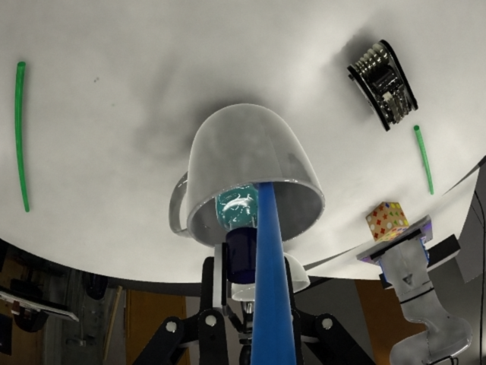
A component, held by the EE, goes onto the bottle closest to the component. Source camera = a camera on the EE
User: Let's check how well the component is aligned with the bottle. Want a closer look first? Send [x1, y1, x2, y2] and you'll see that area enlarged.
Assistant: [180, 180, 290, 290]
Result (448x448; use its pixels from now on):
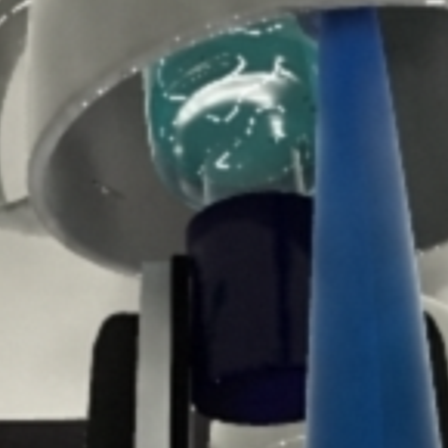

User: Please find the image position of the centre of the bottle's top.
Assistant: (250, 162)

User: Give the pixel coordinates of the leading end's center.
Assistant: (260, 230)

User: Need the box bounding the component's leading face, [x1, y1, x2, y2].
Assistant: [184, 189, 336, 266]

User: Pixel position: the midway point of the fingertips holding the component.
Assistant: (269, 294)

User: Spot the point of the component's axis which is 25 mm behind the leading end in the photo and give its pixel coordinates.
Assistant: (277, 390)

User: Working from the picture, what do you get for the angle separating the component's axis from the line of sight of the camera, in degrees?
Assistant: 60°

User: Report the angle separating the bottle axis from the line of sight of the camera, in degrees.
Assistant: 61°

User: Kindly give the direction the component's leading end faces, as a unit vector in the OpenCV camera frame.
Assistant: [-0.08, -0.73, 0.68]

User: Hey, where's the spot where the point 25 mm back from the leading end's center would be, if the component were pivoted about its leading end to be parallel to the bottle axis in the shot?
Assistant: (284, 394)

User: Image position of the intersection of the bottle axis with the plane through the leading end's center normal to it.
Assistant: (260, 236)

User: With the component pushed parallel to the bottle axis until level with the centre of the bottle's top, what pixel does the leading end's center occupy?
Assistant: (250, 156)

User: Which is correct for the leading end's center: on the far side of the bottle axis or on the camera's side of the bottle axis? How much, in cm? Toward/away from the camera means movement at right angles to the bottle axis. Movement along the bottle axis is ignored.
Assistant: Camera's side, 0.2 cm

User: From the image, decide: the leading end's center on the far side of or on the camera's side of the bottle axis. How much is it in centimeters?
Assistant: Camera's side, 0.2 cm

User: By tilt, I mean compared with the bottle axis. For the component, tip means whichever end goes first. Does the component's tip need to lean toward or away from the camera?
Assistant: It needs to lean toward the camera.

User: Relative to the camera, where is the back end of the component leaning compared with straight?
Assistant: Toward the camera

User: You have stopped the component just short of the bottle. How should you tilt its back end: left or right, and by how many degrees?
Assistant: Right, 2°
